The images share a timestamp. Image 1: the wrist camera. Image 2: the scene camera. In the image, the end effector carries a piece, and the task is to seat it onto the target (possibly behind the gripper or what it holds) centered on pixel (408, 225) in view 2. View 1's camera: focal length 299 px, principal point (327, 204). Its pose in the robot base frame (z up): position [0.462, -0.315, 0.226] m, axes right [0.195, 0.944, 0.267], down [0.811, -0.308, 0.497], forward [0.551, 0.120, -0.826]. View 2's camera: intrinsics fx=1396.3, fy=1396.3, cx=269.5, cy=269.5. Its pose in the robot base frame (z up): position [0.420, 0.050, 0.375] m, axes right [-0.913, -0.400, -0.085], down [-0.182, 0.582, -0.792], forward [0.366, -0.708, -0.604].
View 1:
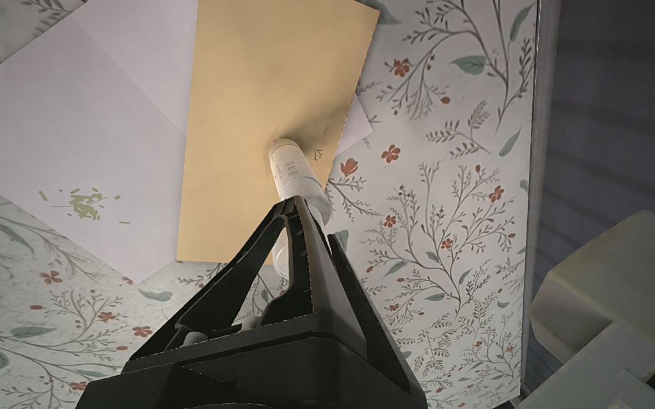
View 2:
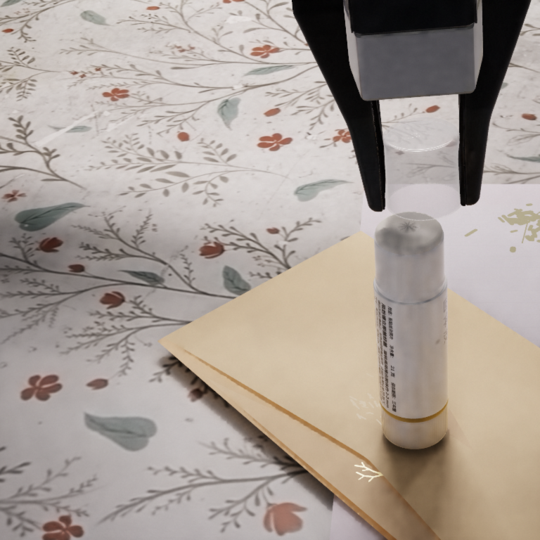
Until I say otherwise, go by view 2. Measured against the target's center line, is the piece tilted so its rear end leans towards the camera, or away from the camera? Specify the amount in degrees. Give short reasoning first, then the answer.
Leading end at (424, 201)
20 mm back along its center line: (421, 148)
If it were straight, that would be at (423, 150)
The difference has a component of 3.1 px away from the camera
At about 1.66 px/mm, that's 3.1 / 1.66 = 1.9 mm
Its rear end leans asin(1.9 / 20) = 5° that way, so its leading end points towards the camera
Answer: Away, 5°
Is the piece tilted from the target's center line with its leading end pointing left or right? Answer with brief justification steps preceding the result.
Leading end at (424, 201)
20 mm back along its center line: (421, 148)
If it were straight, that would be at (423, 150)
The difference has a component of 2.1 px left
At about 3.08 px/mm, that's 2.1 / 3.08 = 0.7 mm
Its rear end leans asin(0.7 / 20) = 2° that way, so its leading end points right
Answer: Right
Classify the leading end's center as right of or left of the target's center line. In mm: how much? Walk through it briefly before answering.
Leading end at (424, 201), target at (408, 225)
Gap along the axis ≈ 5.0 mm
Pushed straight on, it lands at (424, 213)
Its miss has a component of 16.6 px right
Scale that way ≈ 3.0 px/mm
Offset = 16.6 / 3.0 = 5.5 mm
Answer: Right, 5.5 mm
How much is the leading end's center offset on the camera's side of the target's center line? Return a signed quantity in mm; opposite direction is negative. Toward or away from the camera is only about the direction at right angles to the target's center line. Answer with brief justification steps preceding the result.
View 2: leading end at (424, 201), target at (408, 225)
View 1: leading end at (296, 224), target at (311, 218)
Let g be the gap along the axis, d the offset away from view 2's camera, and s the offset to the right in view 2
s ≈ 5.5 mm
In view 2 it looks 8.1 mm out along the axis: 0.81 g + 0.58 d = 8.1
In view 1 it looks -8.0 mm across the axis (right is positive): -0.97 d - 0.25 s = -8.0
Solving: g = 5.1 mm, d = 6.8 mm
Answer: -6.8
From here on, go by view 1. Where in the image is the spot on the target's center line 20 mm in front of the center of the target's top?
(320, 241)
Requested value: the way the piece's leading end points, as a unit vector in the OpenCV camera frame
[-0.21, -0.57, 0.80]
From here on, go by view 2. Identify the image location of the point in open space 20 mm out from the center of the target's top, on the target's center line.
(407, 175)
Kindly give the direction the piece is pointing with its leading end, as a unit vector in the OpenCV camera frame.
[0.11, 0.84, 0.52]
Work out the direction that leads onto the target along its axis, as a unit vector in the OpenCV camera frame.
[0.08, 0.79, 0.60]
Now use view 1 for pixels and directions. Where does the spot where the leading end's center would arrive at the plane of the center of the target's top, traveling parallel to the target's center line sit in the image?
(294, 218)
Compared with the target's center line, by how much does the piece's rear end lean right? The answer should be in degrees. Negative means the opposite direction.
-4
